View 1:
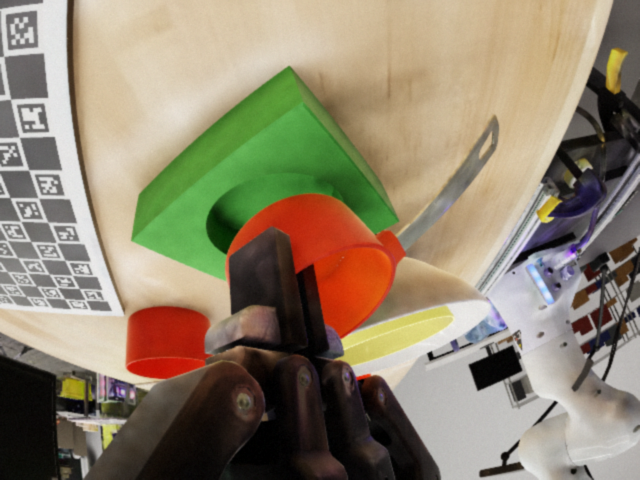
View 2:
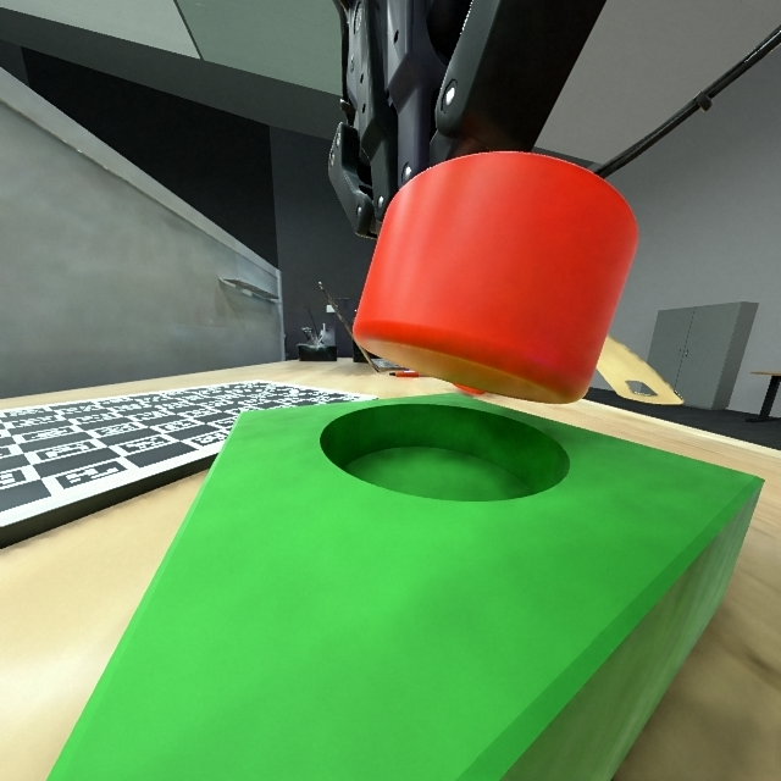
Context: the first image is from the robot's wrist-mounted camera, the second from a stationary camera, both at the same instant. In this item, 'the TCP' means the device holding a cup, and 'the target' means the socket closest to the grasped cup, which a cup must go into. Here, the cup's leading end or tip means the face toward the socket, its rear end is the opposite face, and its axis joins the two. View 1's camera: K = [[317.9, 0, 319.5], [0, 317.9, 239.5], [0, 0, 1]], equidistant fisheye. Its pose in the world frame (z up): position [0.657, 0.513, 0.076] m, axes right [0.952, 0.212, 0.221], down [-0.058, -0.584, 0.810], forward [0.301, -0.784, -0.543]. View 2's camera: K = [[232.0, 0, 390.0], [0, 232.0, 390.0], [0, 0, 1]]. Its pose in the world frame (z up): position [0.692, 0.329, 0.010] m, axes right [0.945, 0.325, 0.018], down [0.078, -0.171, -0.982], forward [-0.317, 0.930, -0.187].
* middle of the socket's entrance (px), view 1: [276, 225]
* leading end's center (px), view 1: [291, 251]
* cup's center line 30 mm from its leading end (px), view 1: [325, 301]
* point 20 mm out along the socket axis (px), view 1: [283, 261]
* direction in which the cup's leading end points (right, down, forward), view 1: [-0.48, -0.61, 0.64]
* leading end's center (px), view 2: [450, 374]
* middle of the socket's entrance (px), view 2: [433, 430]
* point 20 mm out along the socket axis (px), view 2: [437, 363]
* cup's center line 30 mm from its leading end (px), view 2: [483, 276]
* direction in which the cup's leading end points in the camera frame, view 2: [-0.31, 0.95, 0.02]
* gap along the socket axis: 0.017 m
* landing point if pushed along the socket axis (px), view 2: [447, 429]
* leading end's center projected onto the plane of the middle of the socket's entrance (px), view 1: [285, 221]
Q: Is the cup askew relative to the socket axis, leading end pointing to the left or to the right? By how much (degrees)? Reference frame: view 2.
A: left, 14°
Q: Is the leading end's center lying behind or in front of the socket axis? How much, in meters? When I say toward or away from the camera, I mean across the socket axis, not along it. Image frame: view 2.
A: behind, 0.002 m
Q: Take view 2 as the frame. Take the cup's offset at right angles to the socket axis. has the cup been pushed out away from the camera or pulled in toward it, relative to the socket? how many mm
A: pushed out away from the camera, 2 mm
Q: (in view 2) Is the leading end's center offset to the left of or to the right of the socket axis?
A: right
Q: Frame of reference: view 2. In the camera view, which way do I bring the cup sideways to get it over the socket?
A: To the left
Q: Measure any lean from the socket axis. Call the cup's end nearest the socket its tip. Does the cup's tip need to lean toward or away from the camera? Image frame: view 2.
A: It needs to lean away from the camera.
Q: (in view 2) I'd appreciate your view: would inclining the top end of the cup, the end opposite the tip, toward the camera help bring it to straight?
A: Yes
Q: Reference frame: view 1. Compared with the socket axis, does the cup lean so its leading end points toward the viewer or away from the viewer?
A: away
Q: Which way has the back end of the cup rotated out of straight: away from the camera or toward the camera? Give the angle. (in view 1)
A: Toward the camera, 11°
